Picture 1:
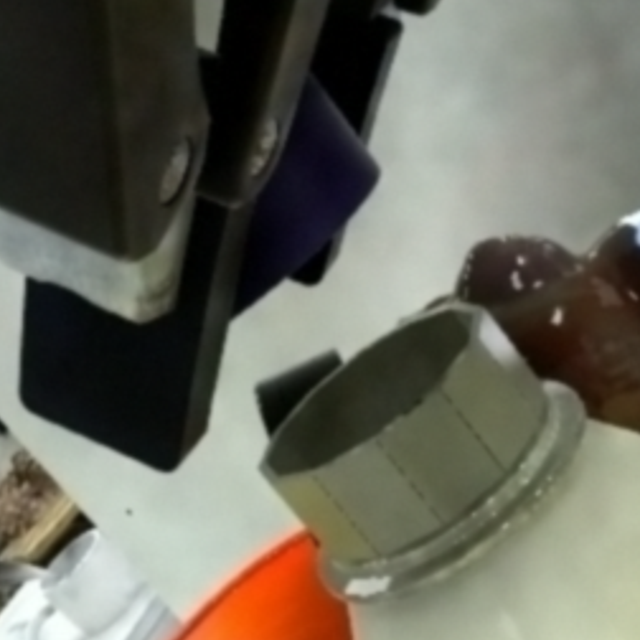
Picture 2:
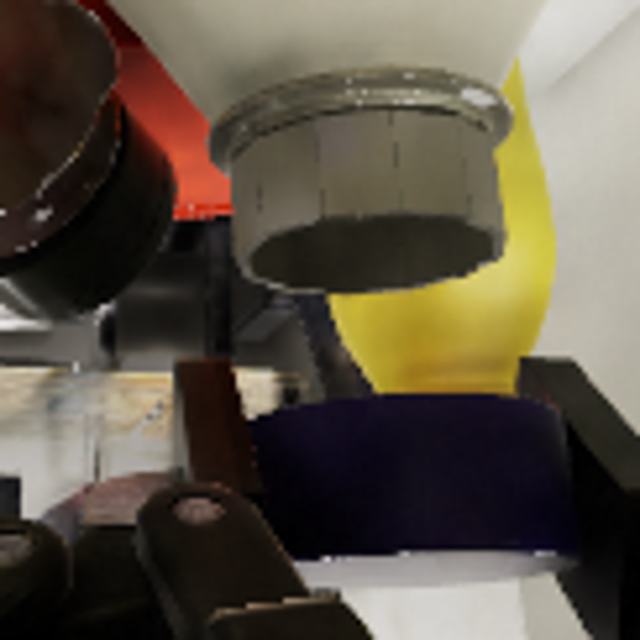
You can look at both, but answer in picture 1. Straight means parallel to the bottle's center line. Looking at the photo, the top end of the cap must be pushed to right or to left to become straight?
left
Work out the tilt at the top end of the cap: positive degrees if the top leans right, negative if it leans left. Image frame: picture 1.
+2°
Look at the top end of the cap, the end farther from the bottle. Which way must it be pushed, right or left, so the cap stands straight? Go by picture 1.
Left
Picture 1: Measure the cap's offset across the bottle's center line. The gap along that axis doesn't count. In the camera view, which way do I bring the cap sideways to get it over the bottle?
To the right
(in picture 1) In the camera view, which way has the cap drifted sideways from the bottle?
To the left
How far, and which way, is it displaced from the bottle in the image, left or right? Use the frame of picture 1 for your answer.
2.0 mm left
